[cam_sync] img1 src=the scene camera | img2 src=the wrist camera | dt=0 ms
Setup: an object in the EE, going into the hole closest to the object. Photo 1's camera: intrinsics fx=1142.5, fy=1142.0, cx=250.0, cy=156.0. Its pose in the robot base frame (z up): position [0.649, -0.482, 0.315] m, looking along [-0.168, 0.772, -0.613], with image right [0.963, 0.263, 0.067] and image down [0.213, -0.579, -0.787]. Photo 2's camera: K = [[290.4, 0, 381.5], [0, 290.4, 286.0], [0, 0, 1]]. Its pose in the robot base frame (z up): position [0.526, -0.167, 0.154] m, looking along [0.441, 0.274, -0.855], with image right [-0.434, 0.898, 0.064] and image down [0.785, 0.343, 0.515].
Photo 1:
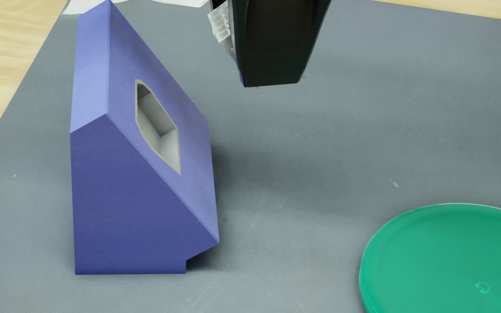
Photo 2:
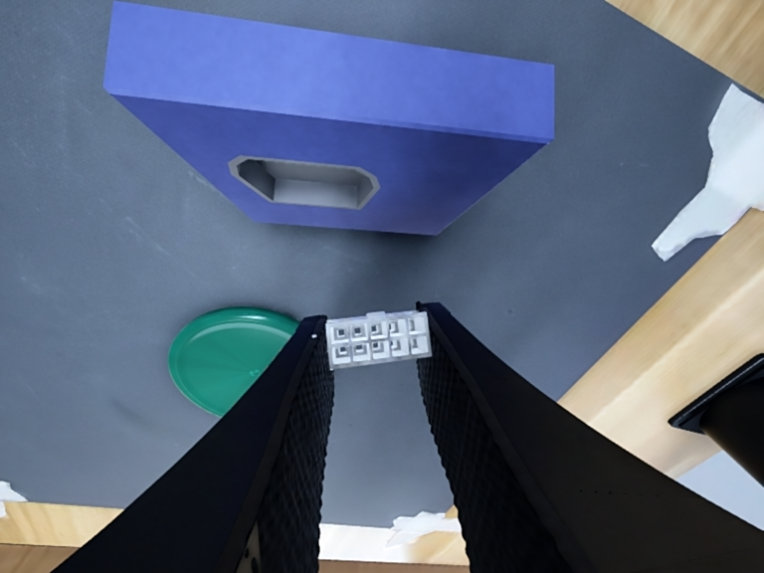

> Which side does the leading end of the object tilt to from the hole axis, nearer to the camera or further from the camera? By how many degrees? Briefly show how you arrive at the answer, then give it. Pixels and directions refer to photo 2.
Leading end at (372, 313)
10 mm back along its center line: (376, 353)
If it were straight, that would be at (370, 353)
The difference has a component of 0.5 px nearer to the camera
At about 0.8 px/mm, that's 0.5 / 0.8 = 0.6 mm
Its back end leans asin(0.6 / 10) = 3° that way, so its leading end points further from the camera
Answer: 3 degrees further

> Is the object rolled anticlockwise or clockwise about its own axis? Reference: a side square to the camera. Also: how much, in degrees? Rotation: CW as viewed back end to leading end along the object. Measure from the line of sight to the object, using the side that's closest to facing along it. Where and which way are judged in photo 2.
4 degrees clockwise

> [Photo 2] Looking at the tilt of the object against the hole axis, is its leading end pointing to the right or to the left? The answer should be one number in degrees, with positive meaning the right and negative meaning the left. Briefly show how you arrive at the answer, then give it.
Leading end at (372, 313)
10 mm back along its center line: (376, 353)
If it were straight, that would be at (370, 353)
The difference has a component of 5.7 px to the right
At about 3.91 px/mm, that's 5.7 / 3.91 = 1.5 mm
Its back end leans asin(1.5 / 10) = 9° that way, so its leading end points to the left
Answer: -9

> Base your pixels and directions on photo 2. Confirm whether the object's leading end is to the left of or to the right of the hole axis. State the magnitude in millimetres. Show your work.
Leading end at (372, 313), hole at (309, 187)
Gap along the axis ≈ 32.2 mm
Pushed straight in, it lands at (378, 192)
Its miss has a component of 68.7 px to the right
Scale that way ≈ 3.84 px/mm
Offset = 68.7 / 3.84 = 17.9 mm
Answer: 17.9 mm right
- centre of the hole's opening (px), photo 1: (157, 126)
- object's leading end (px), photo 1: (229, 53)
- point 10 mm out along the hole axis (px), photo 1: (181, 113)
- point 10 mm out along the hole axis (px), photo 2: (307, 225)
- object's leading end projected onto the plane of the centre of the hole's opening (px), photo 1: (154, 94)

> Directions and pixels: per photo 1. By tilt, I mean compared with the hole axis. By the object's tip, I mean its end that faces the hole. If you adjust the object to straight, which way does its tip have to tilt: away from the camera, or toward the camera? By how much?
Away from the camera, 6 degrees
